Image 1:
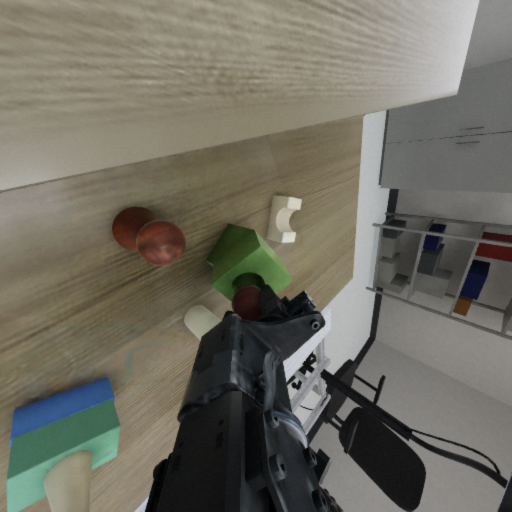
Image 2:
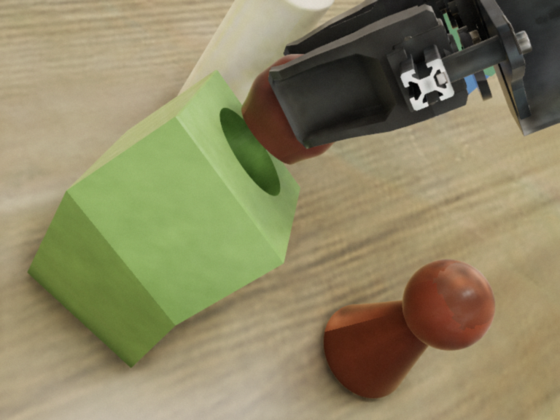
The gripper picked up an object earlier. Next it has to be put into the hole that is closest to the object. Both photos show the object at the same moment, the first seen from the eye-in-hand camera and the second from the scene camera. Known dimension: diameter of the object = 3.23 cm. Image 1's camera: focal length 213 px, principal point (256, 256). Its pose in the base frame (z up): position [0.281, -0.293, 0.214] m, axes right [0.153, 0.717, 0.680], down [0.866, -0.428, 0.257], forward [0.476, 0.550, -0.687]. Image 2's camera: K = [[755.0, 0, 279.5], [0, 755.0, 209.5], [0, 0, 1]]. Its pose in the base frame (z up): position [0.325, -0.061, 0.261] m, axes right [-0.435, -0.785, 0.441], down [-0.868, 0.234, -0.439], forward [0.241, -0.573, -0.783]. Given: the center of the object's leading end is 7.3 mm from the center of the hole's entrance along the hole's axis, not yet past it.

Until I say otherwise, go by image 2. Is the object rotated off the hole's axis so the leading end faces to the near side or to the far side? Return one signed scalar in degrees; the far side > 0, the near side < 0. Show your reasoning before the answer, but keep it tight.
If it were straight, the object would be seen about 75° from end-on
It's seen about 71° from end-on
Its rear end leans 75 - 71 = 4° to the near side, so its leading end points to the far side
Final answer: 4
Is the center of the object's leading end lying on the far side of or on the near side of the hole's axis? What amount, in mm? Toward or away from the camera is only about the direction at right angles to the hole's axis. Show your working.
Image 2: leading end at (269, 133), hole at (250, 151)
Image 1: leading end at (246, 294), hole at (248, 286)
Let g be the gap along the axis, d the offset away from image 2's camera, and s the offset downward in image 2
s ≈ -1.7 mm
In image 2 it looks 8.1 mm out along the axis: 0.96 g + 0.29 d = 8.1
In image 1 it looks -2.7 mm across the axis (right is positive): -0.93 d - 0.38 s = -2.7
Solving: g = 7.4 mm, d = 3.6 mm
Final answer: far side, 3.6 mm
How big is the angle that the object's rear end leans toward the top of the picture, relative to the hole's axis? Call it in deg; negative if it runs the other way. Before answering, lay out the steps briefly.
Leading end at (269, 133)
10 mm back along its center line: (291, 114)
If it were straight, that would be at (294, 117)
The difference has a component of 4.5 px toward the top of the picture
At about 3.15 px/mm, that's 4.5 / 3.15 = 1.4 mm
Its rear end leans asin(1.4 / 10) = 8° that way, so its leading end points toward the bottom of the picture
Final answer: 8
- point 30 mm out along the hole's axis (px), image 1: (251, 307)
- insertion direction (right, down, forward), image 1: [-0.13, -0.46, 0.88]
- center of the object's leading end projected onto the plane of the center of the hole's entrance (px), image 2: (250, 145)
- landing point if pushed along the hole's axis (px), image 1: (246, 289)
